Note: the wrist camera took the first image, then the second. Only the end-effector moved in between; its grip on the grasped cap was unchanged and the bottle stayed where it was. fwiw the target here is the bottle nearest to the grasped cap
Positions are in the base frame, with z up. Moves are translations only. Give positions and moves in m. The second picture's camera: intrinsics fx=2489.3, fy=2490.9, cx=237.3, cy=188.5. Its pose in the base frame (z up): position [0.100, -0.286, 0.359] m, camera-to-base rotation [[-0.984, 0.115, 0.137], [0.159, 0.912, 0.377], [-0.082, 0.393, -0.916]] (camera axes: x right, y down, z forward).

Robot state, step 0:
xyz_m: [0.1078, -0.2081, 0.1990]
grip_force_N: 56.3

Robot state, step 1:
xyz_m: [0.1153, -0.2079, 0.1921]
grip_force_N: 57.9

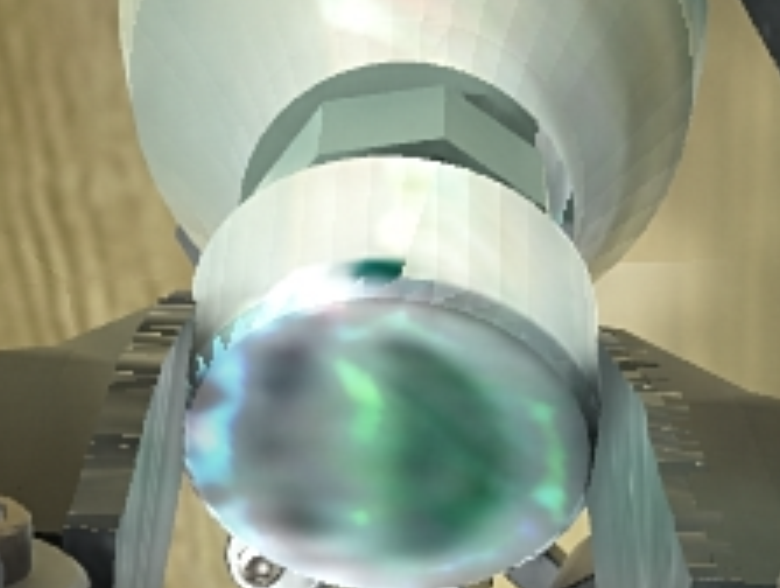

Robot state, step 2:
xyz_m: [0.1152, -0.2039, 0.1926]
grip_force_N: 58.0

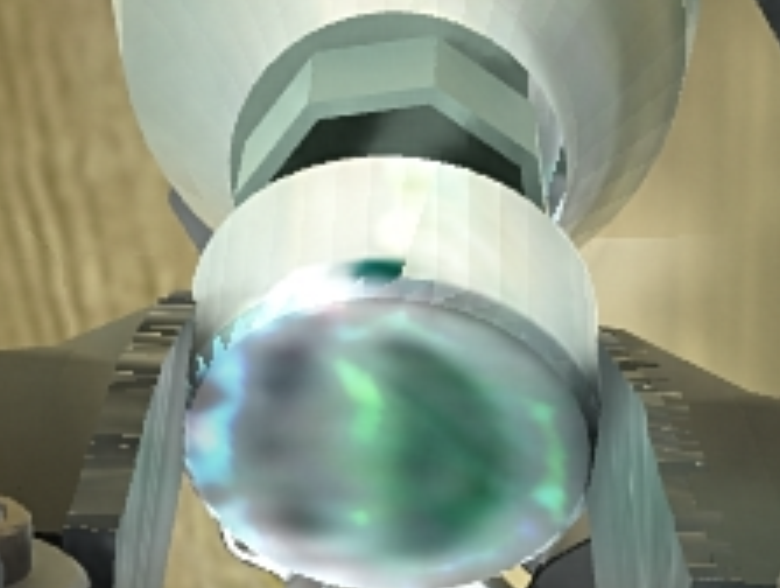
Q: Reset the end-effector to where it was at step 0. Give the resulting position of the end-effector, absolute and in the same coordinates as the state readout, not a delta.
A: [0.1078, -0.2081, 0.1990]
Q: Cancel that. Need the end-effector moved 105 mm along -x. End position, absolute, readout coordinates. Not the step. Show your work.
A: Now at [0.1152, -0.2039, 0.1926]
Move by [-0.1050, 0.0000, 0.0000]
x: 0.1152 - 0.1050 = 0.0102
y: -0.2039 + 0.0000 = -0.2039
z: 0.1926 + 0.0000 = 0.1926
Final answer: [0.0102, -0.2039, 0.1926]
